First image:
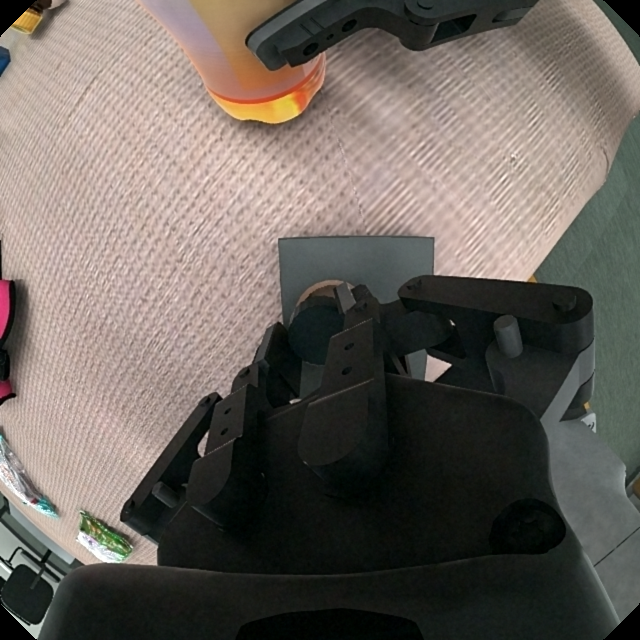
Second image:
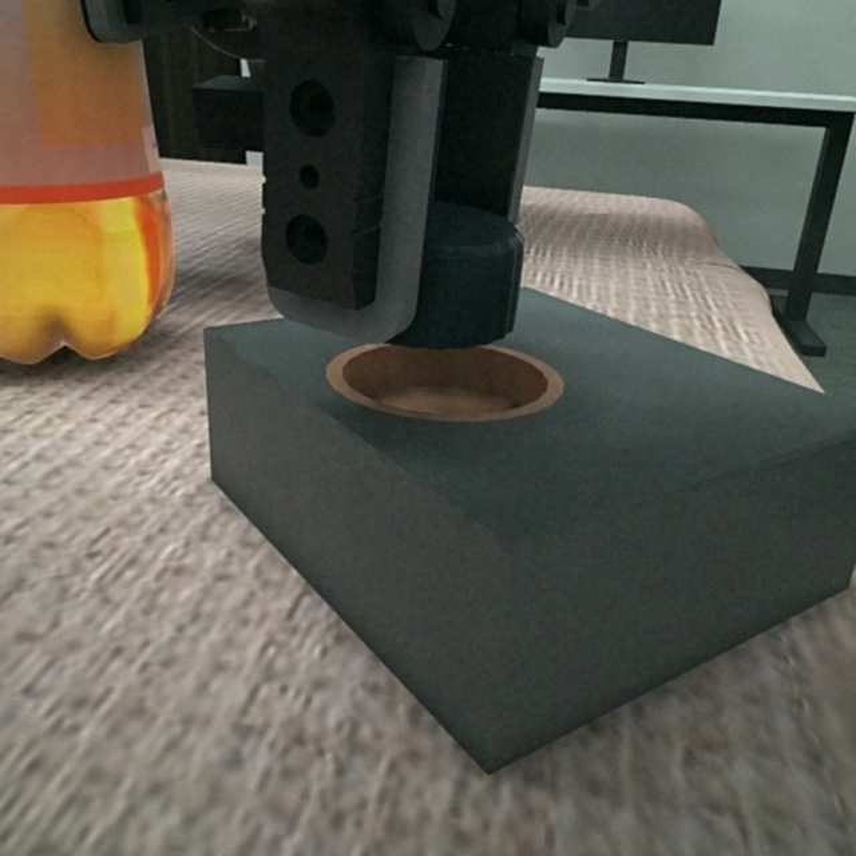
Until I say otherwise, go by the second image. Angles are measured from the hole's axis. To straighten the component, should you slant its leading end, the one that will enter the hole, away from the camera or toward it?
toward
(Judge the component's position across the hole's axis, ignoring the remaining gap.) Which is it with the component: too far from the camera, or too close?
Too close to the camera, 3.8 mm.
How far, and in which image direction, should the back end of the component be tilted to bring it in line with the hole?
2° to the left
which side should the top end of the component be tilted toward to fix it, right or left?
left
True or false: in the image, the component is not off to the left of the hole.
False
